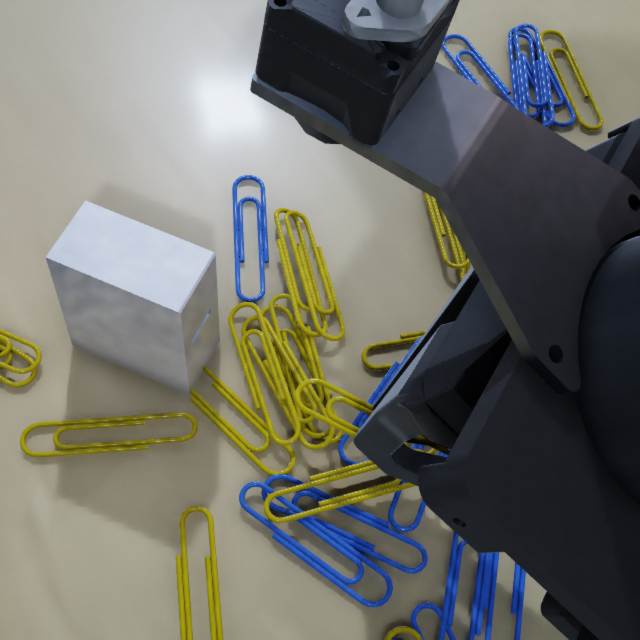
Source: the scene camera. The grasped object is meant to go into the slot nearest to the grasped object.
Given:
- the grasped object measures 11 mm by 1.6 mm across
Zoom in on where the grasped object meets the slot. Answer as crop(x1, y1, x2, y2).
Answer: crop(110, 220, 400, 510)
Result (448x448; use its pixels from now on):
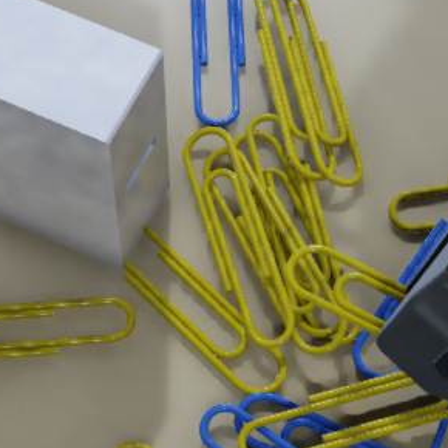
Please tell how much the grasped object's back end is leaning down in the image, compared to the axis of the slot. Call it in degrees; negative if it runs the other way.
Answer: 4
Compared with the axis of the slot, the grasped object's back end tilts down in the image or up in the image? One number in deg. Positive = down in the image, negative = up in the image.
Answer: 4
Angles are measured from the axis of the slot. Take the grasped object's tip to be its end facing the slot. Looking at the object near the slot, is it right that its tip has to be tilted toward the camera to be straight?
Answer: Yes
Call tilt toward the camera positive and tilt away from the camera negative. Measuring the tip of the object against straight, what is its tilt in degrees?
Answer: -3°
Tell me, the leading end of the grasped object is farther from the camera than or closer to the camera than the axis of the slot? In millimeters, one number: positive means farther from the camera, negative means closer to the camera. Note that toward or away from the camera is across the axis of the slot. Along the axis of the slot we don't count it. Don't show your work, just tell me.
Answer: 2
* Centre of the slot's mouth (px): (141, 163)
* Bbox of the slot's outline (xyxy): [126, 137, 156, 190]
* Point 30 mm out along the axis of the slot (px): (292, 226)
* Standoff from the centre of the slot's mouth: 32 mm
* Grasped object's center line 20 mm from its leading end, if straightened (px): (392, 302)
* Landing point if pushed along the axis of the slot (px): (131, 193)
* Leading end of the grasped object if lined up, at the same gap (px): (300, 229)
